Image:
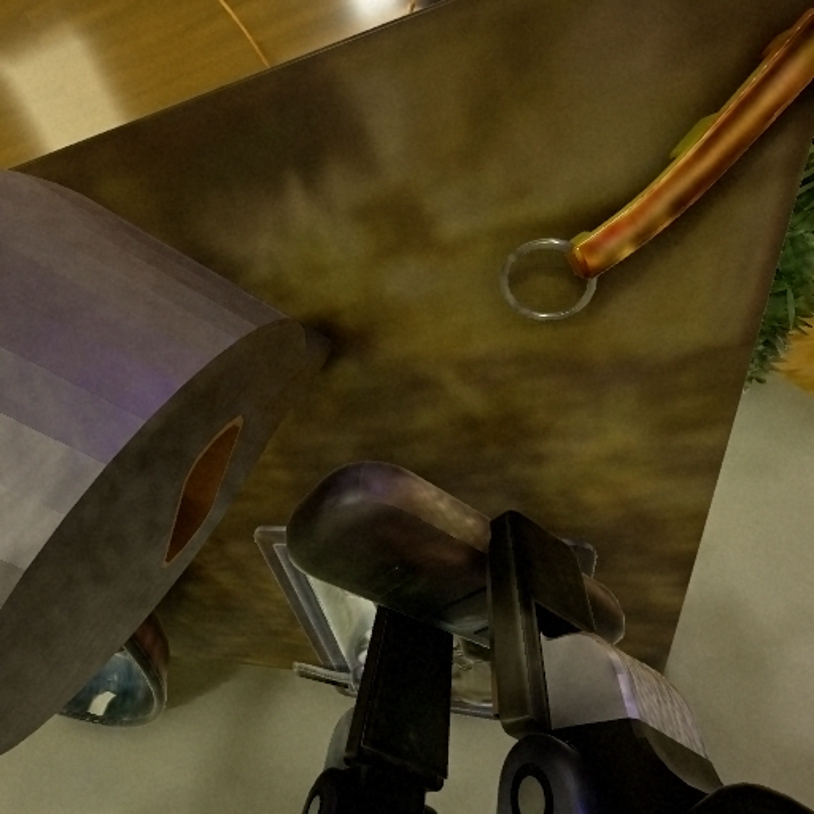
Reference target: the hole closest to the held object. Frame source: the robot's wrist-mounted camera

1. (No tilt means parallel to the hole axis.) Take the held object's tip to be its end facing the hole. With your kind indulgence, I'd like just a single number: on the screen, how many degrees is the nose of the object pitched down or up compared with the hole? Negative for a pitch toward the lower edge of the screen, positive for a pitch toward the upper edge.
-2.2°
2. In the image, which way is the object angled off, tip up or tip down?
Tip down
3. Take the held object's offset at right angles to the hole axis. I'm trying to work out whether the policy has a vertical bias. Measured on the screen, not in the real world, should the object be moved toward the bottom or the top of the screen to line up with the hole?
Bottom
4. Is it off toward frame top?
Yes
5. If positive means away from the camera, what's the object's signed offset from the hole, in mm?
-8.6 mm
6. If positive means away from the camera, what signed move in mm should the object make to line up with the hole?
+8.6 mm
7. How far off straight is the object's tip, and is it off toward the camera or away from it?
13.7°, toward the camera
